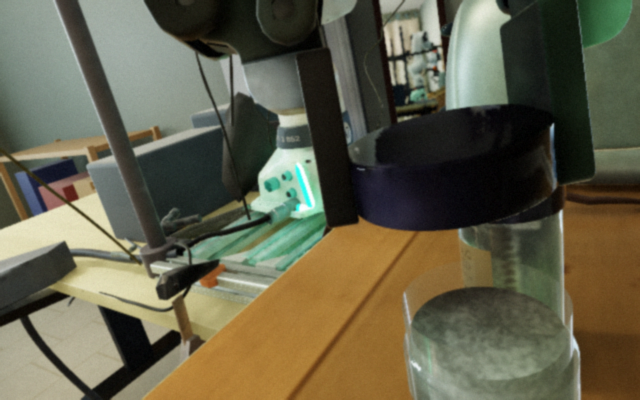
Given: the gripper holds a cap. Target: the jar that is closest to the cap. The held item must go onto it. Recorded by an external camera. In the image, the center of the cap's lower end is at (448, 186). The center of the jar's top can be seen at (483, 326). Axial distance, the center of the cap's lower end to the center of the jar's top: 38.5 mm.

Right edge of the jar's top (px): (565, 326)
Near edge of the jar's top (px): (490, 380)
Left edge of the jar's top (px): (410, 326)
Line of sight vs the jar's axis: 53°
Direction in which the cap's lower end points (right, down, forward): [0.25, 0.91, 0.34]
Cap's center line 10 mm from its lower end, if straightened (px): (444, 144)
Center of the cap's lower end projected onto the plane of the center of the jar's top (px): (463, 325)

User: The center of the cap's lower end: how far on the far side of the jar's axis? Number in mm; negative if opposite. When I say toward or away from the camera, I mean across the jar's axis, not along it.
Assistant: 0.5

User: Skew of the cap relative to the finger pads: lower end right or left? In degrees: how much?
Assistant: Right, 3°

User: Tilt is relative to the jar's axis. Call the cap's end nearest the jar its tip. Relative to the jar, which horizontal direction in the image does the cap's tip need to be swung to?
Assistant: Left

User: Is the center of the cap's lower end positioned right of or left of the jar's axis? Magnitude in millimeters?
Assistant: Left, 4.8 mm

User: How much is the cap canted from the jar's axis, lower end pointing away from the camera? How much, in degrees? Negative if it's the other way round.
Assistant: 2

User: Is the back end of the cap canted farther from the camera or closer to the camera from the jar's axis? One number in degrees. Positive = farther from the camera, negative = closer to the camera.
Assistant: -2
